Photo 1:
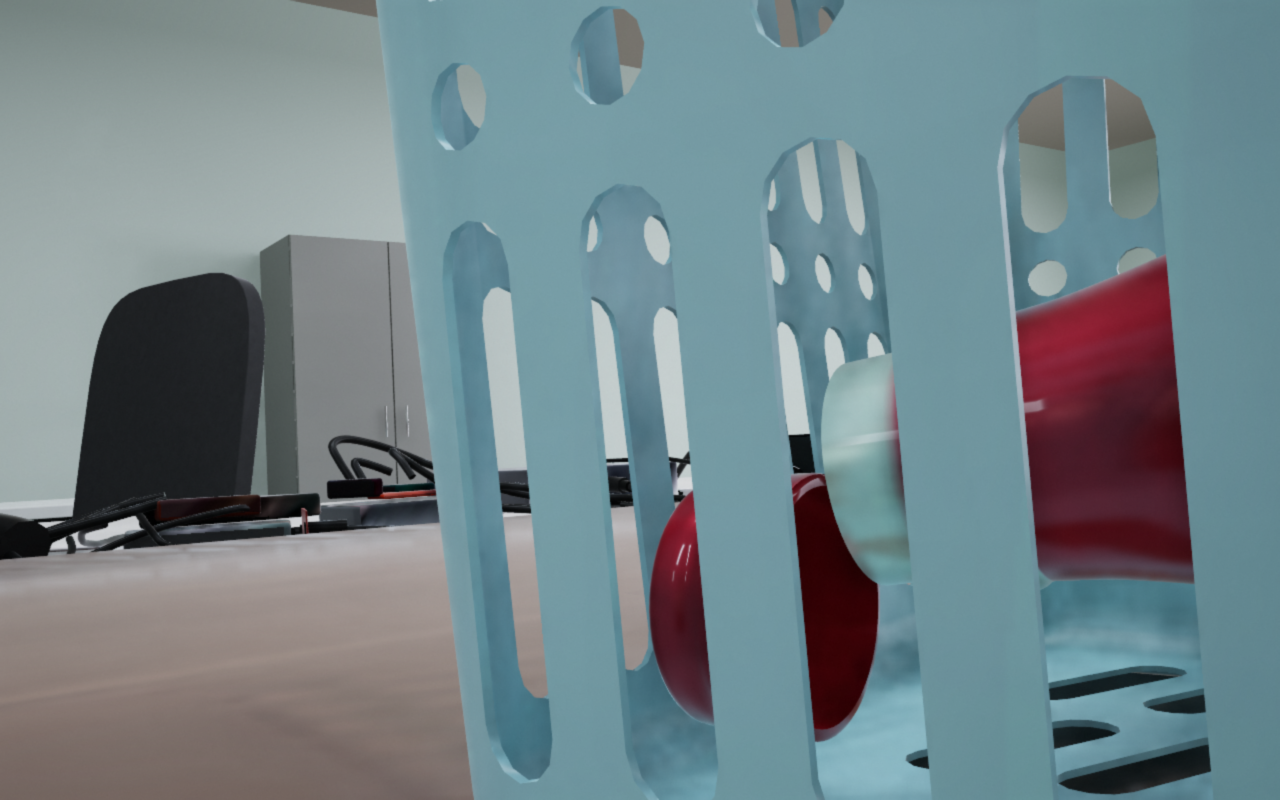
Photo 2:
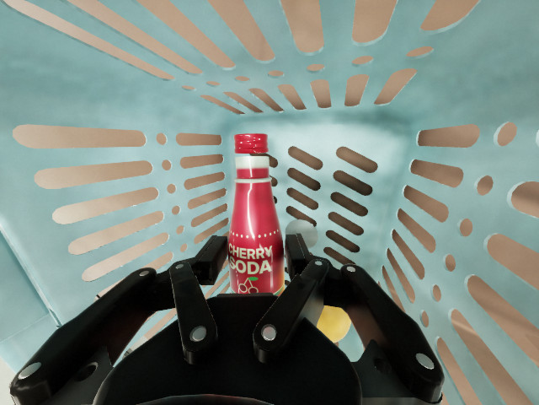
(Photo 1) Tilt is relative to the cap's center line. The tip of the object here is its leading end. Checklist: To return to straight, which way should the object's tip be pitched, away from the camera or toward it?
The tip should be pitched 2° away from the camera.
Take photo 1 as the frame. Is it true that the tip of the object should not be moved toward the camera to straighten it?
Yes
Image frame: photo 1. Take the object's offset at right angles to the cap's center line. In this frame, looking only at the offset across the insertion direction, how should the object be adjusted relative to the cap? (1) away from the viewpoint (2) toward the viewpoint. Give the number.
2
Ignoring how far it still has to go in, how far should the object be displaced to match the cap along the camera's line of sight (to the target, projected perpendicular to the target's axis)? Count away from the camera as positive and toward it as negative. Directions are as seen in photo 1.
-7 mm
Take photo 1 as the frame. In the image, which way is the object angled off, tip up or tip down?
Tip down
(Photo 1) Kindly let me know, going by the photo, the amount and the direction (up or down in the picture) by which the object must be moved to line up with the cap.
Down, 17 mm
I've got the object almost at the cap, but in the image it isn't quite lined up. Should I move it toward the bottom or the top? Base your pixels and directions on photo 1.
bottom
